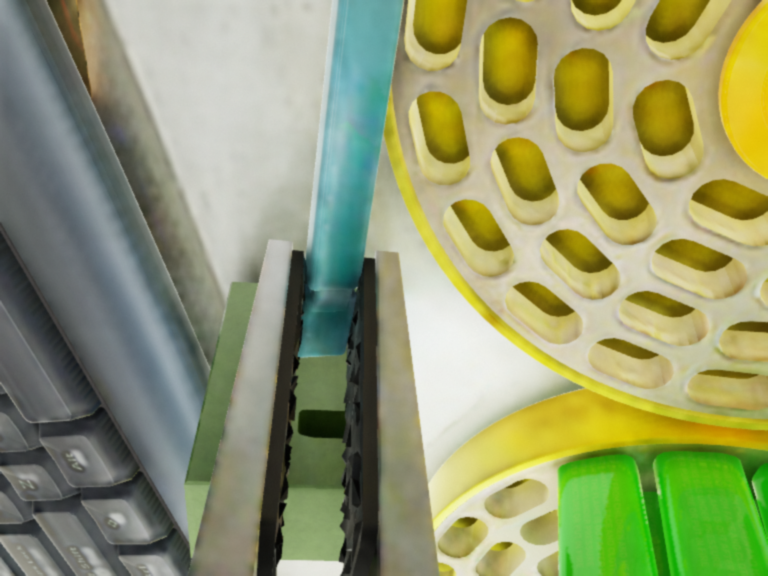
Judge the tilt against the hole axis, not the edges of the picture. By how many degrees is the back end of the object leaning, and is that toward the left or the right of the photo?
4°, toward the right.
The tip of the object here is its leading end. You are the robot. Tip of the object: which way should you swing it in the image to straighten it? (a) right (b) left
a
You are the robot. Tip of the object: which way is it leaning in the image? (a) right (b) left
b
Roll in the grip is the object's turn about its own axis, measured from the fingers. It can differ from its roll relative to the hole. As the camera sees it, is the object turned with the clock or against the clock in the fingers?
against
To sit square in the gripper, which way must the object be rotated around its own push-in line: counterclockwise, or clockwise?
It must be rotated clockwise, by 13 degrees.
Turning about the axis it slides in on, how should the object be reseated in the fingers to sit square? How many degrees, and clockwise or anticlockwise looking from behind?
13 degrees clockwise
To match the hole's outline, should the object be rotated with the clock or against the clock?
with
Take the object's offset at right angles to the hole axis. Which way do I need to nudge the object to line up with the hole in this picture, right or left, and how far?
Right, 3 mm
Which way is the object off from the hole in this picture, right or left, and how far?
Left, 3 mm
